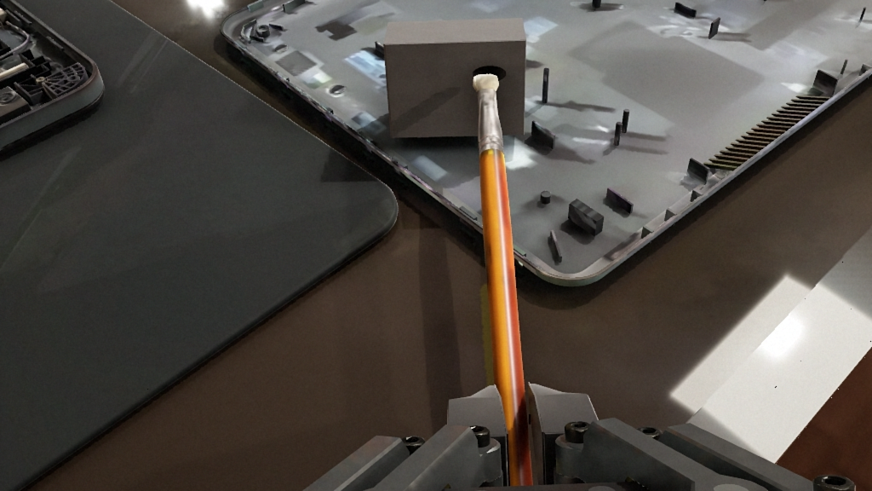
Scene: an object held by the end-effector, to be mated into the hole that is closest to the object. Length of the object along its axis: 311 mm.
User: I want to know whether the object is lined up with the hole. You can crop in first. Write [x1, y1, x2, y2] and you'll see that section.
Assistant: [440, 40, 540, 140]
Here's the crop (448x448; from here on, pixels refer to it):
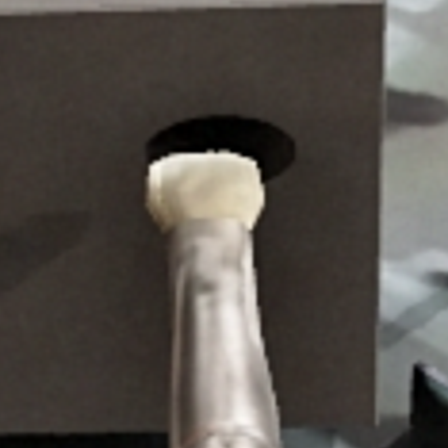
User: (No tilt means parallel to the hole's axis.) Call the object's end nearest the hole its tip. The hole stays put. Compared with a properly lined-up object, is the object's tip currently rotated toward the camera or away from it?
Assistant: The tip is rotated 18° toward the camera.
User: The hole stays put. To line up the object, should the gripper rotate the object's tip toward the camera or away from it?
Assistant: Rotate the tip 18° away from the camera.
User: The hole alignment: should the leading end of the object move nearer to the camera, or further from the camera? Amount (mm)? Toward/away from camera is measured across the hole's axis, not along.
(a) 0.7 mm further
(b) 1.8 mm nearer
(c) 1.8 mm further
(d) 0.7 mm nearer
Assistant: c
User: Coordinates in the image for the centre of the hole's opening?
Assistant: (219, 153)
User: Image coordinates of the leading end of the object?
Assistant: (202, 155)
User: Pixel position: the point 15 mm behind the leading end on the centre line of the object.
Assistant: (211, 274)
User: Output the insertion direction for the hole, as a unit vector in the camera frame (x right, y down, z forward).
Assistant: [0.03, -0.55, 0.83]
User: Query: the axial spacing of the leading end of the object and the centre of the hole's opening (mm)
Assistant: 4.5
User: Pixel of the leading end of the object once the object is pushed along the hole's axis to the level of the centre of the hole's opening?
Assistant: (200, 135)
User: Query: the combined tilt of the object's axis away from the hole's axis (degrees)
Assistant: 18
